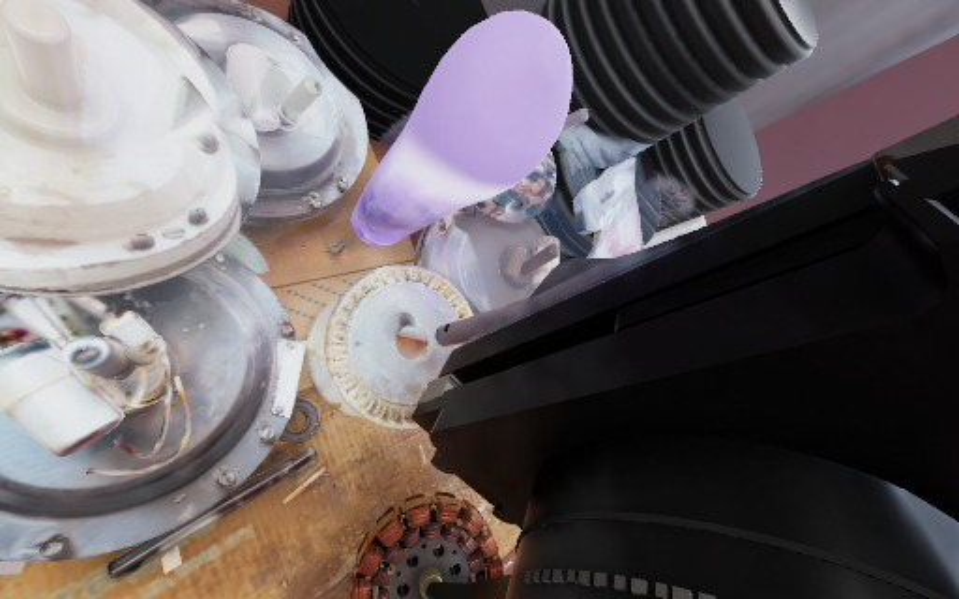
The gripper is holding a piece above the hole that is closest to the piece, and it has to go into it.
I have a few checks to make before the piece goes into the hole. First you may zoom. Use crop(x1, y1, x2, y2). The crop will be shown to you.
crop(330, 210, 520, 400)
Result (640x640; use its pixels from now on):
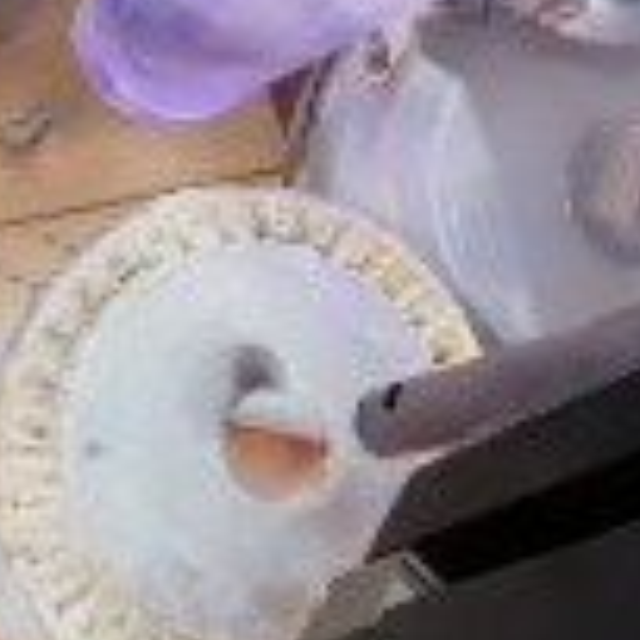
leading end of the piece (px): (385, 424)
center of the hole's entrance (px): (278, 446)
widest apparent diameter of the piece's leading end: 75 px
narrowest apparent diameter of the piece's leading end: 65 px
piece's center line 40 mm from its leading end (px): (505, 392)
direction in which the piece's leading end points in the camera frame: [-0.56, 0.21, 0.80]
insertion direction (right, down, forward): [-0.56, 0.20, 0.80]
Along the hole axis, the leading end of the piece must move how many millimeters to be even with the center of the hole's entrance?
Hard to tell at this size: probably 37 to 67 mm. A closer look would settle it.
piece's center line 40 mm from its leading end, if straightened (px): (506, 395)
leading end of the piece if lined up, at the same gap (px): (418, 412)
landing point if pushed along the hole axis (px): (250, 456)
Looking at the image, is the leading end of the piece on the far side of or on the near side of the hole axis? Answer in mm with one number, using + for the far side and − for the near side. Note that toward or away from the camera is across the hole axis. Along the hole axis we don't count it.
-7
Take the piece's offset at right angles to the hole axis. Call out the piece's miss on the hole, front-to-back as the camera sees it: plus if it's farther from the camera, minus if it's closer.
-7 mm
